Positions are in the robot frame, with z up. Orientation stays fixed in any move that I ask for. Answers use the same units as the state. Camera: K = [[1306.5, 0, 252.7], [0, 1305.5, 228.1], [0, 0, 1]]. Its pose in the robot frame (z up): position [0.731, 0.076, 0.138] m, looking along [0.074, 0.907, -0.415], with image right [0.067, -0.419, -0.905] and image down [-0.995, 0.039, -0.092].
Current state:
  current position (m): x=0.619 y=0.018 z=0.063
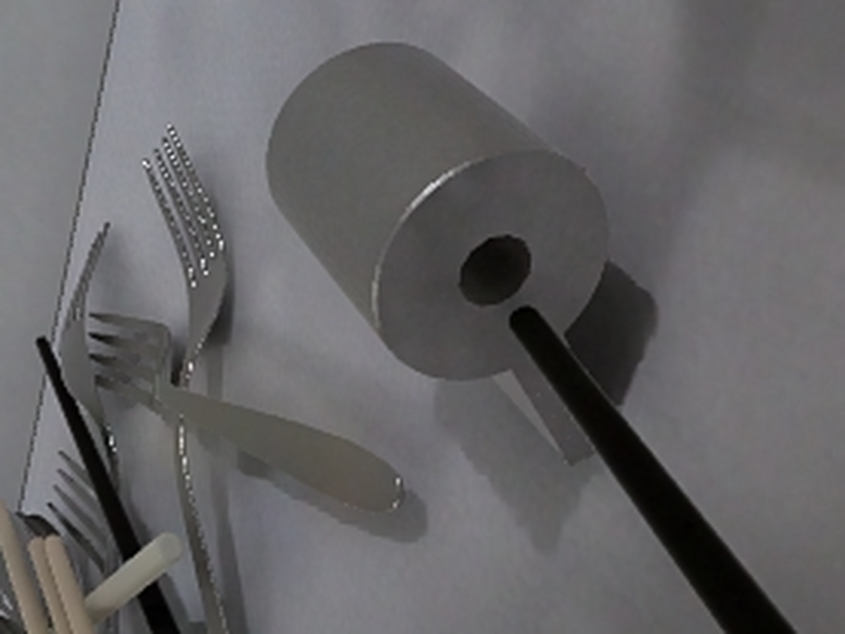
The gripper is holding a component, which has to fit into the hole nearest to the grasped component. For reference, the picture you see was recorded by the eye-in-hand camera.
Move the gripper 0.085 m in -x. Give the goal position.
x=0.534 y=0.018 z=0.063
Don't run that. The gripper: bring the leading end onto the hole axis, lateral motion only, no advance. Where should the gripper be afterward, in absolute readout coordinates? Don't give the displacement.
x=0.624 y=0.015 z=0.068
